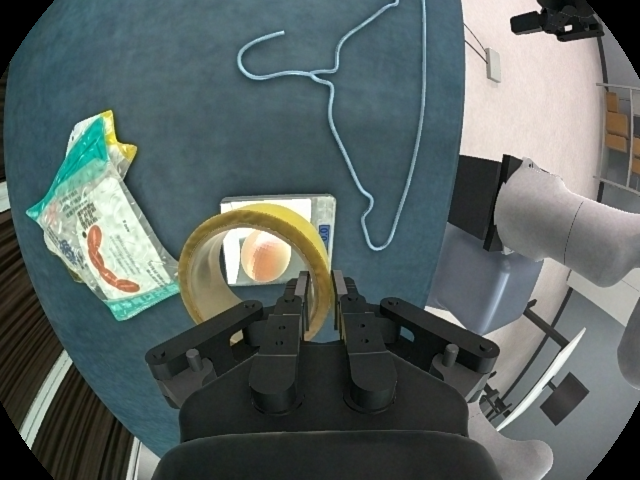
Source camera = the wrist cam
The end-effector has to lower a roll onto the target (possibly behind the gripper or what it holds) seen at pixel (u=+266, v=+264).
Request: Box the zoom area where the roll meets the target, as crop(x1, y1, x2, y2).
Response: crop(150, 160, 340, 350)
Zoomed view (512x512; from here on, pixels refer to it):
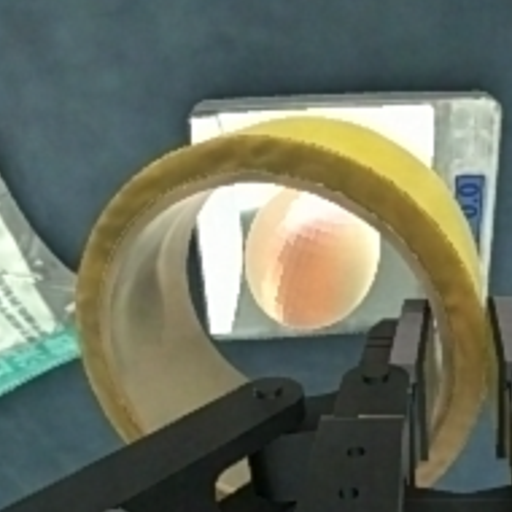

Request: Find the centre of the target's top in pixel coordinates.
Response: (314, 282)

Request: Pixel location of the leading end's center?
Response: (311, 284)

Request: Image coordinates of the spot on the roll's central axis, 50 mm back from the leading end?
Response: (267, 354)

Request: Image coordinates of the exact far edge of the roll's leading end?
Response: (314, 429)

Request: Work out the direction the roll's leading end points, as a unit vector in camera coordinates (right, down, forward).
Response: [0.00, -0.23, 0.97]

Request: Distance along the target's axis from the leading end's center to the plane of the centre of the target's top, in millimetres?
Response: 23 mm

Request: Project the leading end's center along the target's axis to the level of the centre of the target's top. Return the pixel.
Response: (309, 252)

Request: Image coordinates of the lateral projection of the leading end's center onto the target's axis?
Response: (315, 316)

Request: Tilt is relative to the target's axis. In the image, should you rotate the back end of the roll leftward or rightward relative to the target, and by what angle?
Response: Rightward, 13°

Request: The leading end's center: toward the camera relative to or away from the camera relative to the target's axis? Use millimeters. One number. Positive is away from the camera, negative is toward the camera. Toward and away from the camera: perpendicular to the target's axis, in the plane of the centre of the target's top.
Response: -11

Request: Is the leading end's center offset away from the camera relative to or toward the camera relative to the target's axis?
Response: Toward

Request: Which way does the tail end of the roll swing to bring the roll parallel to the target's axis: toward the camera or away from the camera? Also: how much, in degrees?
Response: Away, 9°

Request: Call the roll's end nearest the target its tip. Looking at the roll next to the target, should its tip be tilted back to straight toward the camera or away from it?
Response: Its tip should be tilted back toward the camera.
